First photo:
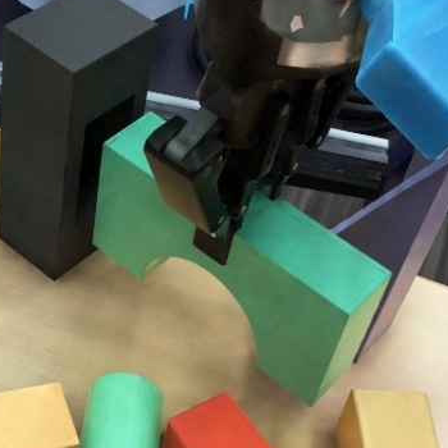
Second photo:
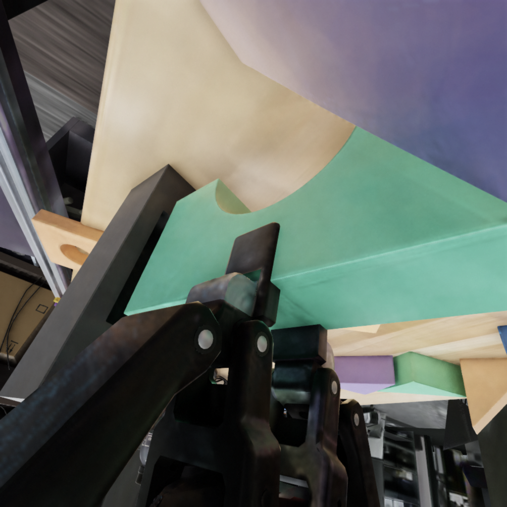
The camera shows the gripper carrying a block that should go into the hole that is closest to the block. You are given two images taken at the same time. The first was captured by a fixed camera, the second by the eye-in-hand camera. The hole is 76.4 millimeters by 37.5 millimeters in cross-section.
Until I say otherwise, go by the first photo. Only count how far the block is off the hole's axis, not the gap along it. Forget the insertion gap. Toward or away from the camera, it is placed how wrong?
Too far away from the camera
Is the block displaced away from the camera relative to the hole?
Yes
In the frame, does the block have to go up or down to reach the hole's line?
It has to go up in the frame.
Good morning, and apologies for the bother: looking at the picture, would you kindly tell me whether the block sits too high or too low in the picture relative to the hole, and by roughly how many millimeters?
Too low, by 1.6 mm
